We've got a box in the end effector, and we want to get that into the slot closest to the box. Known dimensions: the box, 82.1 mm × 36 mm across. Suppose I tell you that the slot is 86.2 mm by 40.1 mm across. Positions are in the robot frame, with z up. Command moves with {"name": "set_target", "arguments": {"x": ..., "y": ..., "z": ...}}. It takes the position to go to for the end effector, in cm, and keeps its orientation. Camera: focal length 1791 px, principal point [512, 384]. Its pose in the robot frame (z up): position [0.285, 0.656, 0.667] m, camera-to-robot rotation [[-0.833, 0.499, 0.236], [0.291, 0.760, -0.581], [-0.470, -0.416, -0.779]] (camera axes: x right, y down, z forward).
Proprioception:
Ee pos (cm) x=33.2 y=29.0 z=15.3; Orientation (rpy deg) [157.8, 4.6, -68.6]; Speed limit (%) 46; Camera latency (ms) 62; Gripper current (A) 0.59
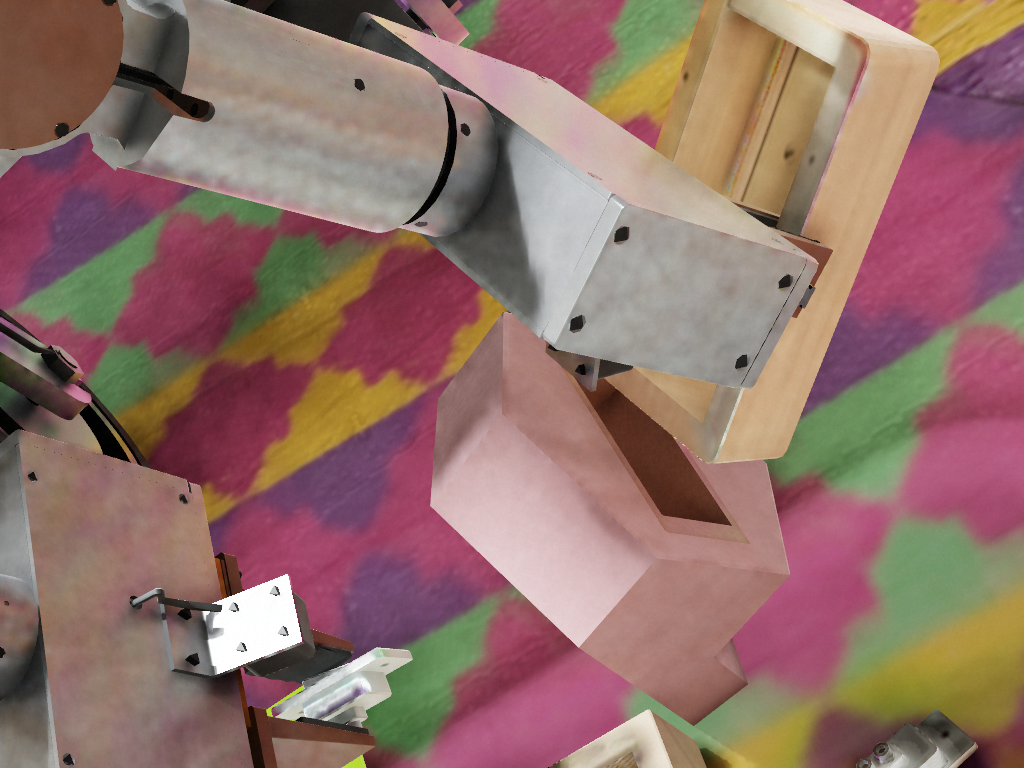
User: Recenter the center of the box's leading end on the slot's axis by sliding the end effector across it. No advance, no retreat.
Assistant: {"name": "set_target", "arguments": {"x": 33.3, "y": 28.8, "z": 15.5}}

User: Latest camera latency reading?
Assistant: 62 ms
